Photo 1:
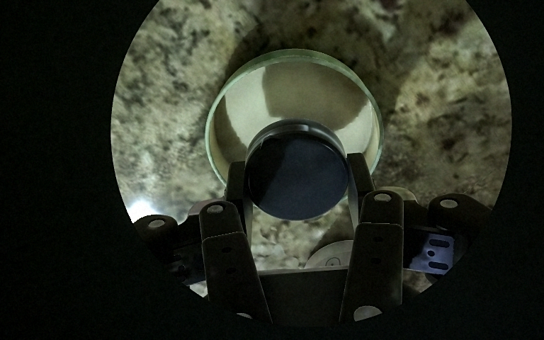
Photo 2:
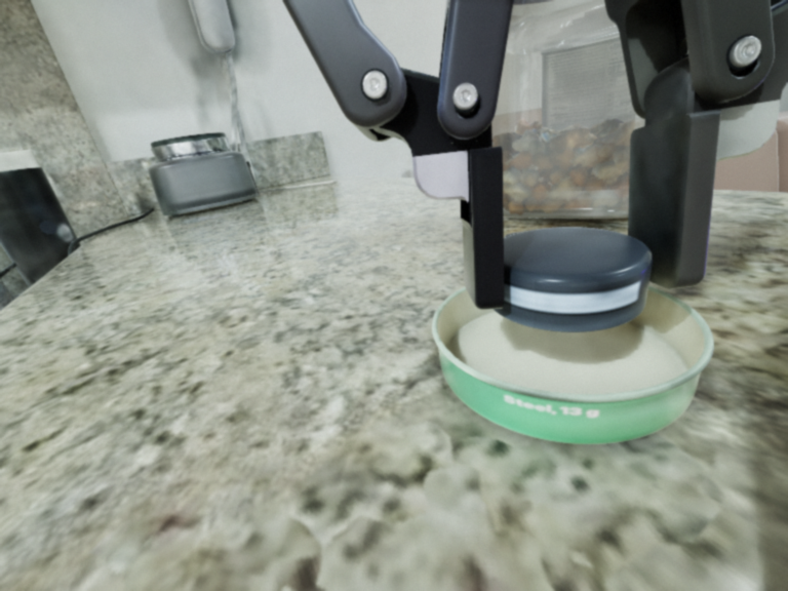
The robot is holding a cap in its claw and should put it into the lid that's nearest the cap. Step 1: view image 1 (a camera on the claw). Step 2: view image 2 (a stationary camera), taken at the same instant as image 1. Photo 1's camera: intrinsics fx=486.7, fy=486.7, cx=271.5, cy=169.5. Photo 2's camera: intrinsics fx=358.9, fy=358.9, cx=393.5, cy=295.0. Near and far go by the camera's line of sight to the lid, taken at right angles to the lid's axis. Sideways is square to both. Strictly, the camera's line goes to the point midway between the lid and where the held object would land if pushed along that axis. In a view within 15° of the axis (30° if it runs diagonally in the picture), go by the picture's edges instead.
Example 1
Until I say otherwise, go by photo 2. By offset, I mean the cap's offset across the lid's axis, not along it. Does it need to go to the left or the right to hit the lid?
left
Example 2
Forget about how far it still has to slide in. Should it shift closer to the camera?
No
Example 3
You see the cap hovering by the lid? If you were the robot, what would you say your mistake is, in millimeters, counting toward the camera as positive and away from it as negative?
+3.5 mm
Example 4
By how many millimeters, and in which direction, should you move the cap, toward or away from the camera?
3.5 mm away from the camera
